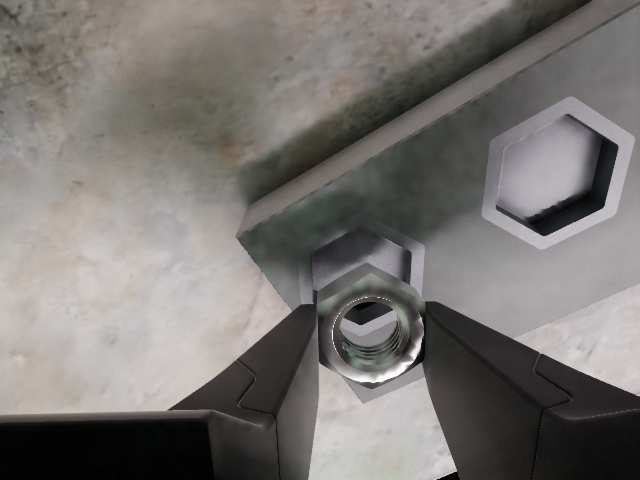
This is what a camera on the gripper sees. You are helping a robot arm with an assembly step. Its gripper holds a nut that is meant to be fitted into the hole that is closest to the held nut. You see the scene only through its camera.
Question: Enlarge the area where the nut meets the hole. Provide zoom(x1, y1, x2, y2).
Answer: zoom(260, 190, 470, 400)
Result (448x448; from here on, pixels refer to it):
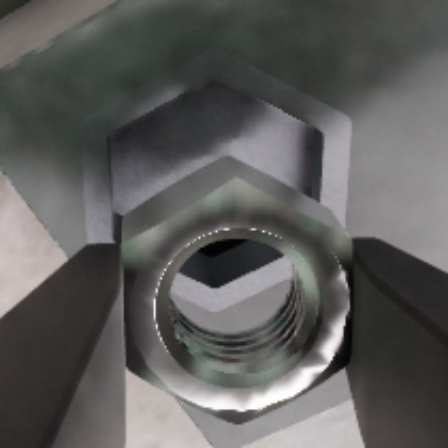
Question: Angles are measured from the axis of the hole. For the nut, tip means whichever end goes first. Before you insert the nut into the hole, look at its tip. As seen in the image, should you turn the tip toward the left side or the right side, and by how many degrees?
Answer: The right side, 3 degrees
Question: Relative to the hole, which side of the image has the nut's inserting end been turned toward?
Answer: Left
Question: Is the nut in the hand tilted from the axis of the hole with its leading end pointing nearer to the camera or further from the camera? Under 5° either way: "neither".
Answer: Further
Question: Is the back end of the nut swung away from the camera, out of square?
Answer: No
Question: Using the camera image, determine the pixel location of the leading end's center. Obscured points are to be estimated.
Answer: (226, 267)
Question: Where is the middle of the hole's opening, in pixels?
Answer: (215, 188)
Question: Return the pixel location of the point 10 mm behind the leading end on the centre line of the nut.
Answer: (236, 300)
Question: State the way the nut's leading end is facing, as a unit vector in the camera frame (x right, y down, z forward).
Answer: [0.00, -0.18, 0.98]
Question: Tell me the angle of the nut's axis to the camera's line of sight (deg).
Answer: 20°
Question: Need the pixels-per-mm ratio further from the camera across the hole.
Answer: 6.6
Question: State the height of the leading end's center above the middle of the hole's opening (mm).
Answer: 17.5 mm
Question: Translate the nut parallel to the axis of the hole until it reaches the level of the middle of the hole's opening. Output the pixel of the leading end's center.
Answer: (217, 189)
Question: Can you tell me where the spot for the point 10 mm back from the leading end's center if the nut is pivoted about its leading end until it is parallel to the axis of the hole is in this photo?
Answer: (233, 322)
